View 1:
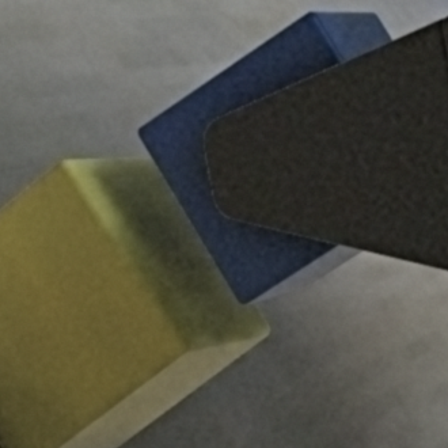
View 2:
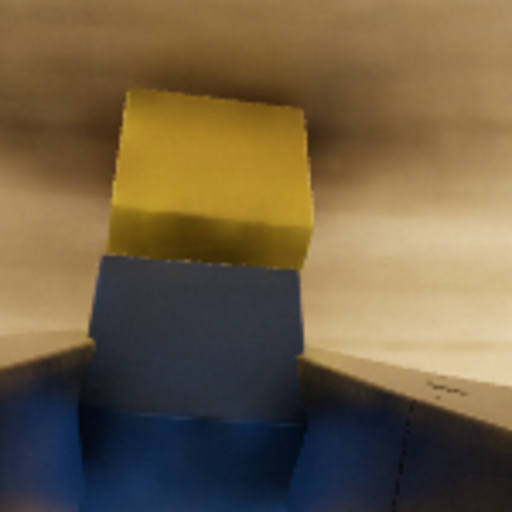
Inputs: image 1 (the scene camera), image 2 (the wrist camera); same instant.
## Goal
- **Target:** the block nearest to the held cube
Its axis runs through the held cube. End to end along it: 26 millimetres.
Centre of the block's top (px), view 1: [172, 246]
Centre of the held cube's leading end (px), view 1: [223, 211]
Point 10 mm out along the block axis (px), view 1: [234, 198]
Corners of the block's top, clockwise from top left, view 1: [62, 155], [157, 152], [276, 331], [189, 349]
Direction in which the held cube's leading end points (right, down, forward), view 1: [-0.79, 0.53, 0.32]
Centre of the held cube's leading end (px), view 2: [193, 325]
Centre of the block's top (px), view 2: [200, 286]
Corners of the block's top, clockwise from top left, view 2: [110, 204], [317, 227], [279, 355], [96, 336]
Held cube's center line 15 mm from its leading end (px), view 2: [189, 410]
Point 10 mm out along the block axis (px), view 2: [199, 341]
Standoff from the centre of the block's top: 7.6 mm
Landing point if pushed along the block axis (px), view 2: [195, 284]
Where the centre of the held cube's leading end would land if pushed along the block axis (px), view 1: [176, 247]
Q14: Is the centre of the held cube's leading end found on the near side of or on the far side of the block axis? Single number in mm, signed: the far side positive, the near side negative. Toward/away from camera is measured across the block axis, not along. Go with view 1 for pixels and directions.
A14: 0.7
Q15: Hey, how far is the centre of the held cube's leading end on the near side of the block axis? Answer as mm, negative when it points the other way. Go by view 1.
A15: -0.7
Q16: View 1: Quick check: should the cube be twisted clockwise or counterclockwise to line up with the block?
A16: clockwise
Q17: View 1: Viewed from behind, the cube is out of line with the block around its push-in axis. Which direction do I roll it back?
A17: Clockwise
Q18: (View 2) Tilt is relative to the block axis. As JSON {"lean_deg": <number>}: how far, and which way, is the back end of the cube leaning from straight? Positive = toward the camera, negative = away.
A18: {"lean_deg": 4}
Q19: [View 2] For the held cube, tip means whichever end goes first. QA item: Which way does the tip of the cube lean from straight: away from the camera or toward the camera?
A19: The tip leans 4° away from the camera.
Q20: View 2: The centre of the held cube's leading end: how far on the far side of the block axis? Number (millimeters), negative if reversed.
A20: -0.3
